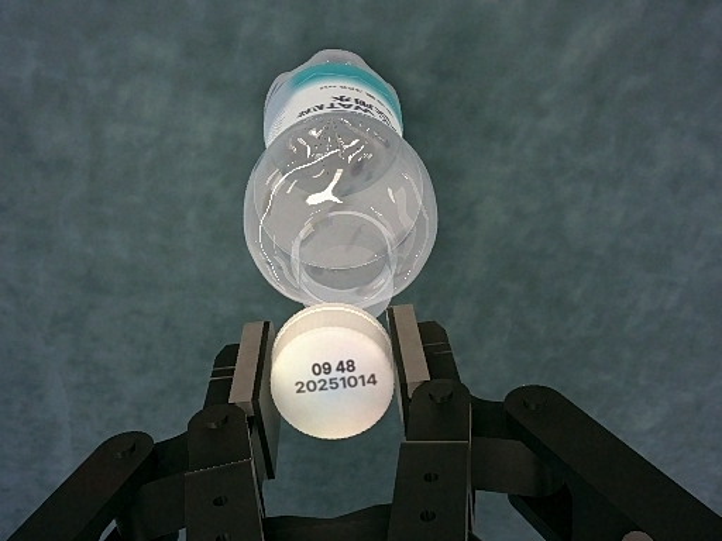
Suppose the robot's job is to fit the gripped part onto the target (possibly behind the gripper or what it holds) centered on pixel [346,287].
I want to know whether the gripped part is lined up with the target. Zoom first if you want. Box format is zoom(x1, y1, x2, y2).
zoom(180, 120, 480, 420)
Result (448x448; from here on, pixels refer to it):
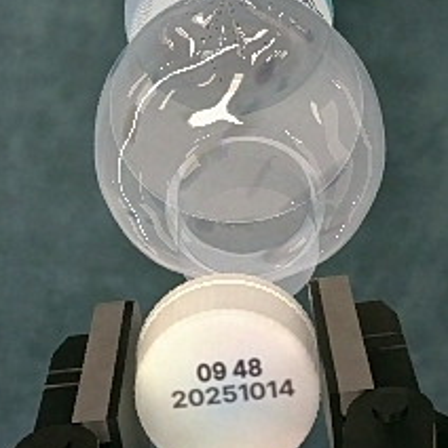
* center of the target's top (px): (248, 250)
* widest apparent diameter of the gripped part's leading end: 183 px
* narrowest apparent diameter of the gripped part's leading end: 166 px
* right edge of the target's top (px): (319, 245)
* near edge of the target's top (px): (245, 186)
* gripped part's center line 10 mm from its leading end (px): (227, 383)
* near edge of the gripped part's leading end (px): (222, 272)
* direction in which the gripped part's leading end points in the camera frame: [-0.03, -0.31, 0.95]
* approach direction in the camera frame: [-0.06, -0.46, 0.89]
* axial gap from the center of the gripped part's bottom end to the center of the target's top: 17.7 mm
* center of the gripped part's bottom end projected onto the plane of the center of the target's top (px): (225, 303)
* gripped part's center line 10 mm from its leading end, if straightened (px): (229, 392)
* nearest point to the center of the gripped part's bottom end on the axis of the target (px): (253, 302)
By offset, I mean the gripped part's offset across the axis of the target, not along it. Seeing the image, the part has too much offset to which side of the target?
The left
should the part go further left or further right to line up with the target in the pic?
further right
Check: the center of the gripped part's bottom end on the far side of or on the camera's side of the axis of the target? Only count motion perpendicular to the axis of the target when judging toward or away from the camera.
far side
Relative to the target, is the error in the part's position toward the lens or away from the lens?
Away from the lens
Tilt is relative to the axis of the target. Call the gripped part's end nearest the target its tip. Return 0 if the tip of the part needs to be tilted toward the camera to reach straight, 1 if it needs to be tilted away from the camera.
0
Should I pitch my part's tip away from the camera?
No.
